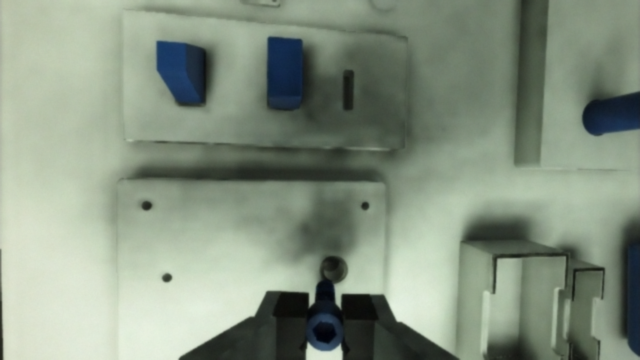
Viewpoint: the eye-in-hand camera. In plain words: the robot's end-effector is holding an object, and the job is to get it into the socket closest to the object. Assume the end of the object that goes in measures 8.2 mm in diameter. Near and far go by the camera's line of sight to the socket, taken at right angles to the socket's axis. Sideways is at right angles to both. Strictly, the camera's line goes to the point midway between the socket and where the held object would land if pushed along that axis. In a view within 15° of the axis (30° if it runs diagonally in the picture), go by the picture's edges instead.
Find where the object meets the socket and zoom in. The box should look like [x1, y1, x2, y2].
[280, 240, 390, 350]
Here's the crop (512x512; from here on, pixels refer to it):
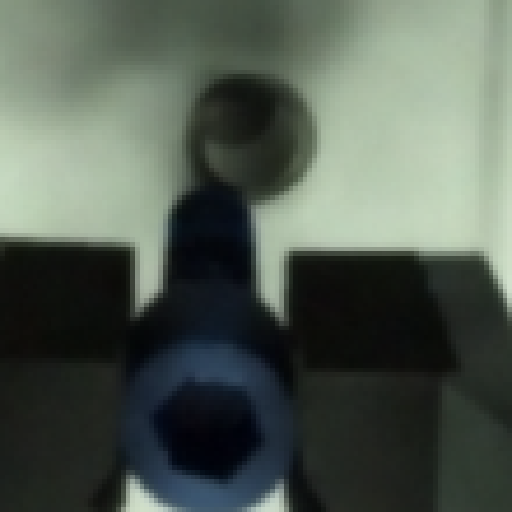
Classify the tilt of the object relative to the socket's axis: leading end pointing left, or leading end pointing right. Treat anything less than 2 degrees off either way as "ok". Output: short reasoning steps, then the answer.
Leading end at (210, 226)
20 mm back along its center line: (206, 356)
If it were straight, that would be at (250, 355)
The difference has a component of 42.0 px left
At about 13.47 px/mm, that's 42.0 / 13.47 = 3.1 mm
Its rear end leans asin(3.1 / 20) = 9° that way, so its leading end points right
Answer: Right
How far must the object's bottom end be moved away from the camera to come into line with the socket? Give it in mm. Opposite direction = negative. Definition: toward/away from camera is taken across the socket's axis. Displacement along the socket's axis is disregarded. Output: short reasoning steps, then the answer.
Leading end at (210, 226), socket at (252, 143)
Gap along the axis ≈ 2.2 mm
Pushed straight in, it lands at (206, 215)
Its miss has a component of 48.0 px away from the camera
Scale that way ≈ 10.12 px/mm
Offset = 48.0 / 10.12 = 4.7 mm
Answer: -4.7
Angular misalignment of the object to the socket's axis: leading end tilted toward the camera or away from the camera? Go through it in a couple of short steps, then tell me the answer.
Leading end at (210, 226)
20 mm back along its center line: (206, 356)
If it were straight, that would be at (250, 355)
The difference has a component of 15.2 px toward the camera
At about 12.65 px/mm, that's 15.2 / 12.65 = 1.2 mm
Its rear end leans asin(1.2 / 20) = 3° that way, so its leading end points away from the camera
Answer: Away
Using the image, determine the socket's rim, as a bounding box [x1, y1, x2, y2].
[205, 97, 297, 189]
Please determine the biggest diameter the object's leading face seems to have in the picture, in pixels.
89 px
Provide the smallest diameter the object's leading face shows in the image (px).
85 px
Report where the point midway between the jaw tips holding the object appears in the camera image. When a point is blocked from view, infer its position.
(208, 324)
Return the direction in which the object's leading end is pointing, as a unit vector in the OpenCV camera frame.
[0.04, -0.04, 1.00]
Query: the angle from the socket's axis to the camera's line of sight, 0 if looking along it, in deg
25 degrees
